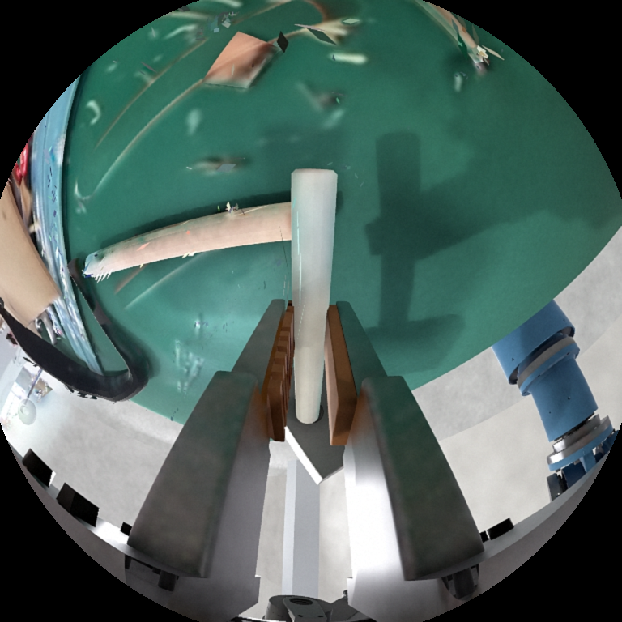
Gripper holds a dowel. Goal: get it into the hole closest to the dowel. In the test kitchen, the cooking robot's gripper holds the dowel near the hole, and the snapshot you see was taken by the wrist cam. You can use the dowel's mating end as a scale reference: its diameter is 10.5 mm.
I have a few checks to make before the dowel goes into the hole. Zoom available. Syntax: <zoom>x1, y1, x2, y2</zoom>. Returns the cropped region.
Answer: <zoom>270, 350, 370, 450</zoom>
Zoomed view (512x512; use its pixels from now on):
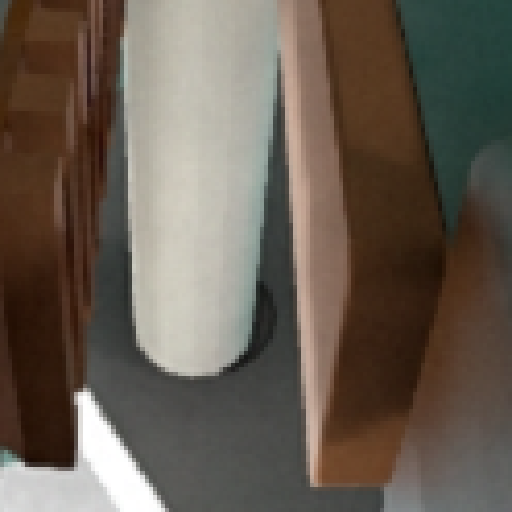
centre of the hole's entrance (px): x=211, y=314
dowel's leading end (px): x=193, y=332
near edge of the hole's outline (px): x=208, y=370
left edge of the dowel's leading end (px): x=135, y=329
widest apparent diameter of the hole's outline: 121 px
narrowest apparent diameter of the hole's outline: 107 px
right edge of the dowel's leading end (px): x=251, y=334
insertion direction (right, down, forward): [-0.02, 0.73, 0.68]
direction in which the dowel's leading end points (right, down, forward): [-0.03, 0.83, 0.55]
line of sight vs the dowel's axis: 30°
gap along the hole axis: 1.5 mm
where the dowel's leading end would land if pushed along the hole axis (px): x=193, y=337
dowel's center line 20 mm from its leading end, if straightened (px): x=196, y=242
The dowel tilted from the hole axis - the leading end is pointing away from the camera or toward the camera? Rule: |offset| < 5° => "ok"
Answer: toward
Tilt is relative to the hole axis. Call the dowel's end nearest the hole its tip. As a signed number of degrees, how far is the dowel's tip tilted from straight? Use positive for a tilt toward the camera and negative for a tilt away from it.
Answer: +9°
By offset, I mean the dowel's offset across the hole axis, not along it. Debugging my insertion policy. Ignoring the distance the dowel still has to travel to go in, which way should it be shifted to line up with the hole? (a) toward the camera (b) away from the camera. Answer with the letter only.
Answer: b
